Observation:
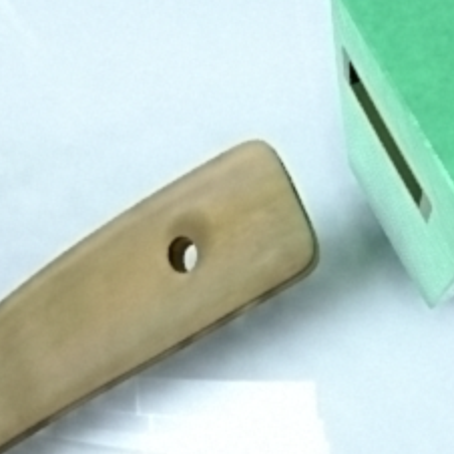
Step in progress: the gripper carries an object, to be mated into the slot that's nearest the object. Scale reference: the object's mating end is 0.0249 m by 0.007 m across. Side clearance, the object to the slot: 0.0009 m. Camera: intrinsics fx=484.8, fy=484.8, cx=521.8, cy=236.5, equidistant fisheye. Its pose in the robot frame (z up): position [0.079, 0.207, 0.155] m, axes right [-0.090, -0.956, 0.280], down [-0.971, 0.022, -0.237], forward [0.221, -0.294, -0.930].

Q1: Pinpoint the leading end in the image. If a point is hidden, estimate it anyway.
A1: (298, 195)
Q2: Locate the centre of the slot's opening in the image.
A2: (382, 132)
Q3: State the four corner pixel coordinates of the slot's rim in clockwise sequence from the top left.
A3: (348, 58), (423, 190), (419, 208), (350, 85)
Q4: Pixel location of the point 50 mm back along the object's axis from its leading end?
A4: (74, 327)
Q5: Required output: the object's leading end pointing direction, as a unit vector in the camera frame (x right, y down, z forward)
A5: [0.82, -0.46, 0.33]
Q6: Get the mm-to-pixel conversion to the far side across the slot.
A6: 1.3
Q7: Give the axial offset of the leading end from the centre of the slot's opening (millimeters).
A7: 17 mm
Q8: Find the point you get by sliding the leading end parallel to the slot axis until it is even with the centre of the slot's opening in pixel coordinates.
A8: (384, 151)
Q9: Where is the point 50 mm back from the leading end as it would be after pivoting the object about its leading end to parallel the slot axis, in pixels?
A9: (71, 331)
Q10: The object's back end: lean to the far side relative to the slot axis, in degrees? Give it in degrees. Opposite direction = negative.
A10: +2
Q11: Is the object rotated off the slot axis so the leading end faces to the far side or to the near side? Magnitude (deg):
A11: near side, 2°
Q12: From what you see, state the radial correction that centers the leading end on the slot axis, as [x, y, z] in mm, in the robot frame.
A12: [1.0, 0.5, 5.7]
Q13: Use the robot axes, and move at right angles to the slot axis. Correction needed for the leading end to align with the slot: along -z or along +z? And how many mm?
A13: +z, 6 mm
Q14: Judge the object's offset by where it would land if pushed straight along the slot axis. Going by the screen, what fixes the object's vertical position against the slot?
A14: Bring it higher
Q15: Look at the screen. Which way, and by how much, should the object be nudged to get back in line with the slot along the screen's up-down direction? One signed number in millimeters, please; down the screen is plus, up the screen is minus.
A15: -3 mm
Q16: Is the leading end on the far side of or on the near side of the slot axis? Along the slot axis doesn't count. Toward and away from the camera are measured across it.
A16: far side
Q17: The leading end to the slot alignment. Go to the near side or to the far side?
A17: near side
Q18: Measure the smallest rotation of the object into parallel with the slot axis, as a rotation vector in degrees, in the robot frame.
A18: [2, 1, 1]
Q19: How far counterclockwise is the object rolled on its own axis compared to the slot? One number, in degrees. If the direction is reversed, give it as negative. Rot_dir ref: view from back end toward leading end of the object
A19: -4
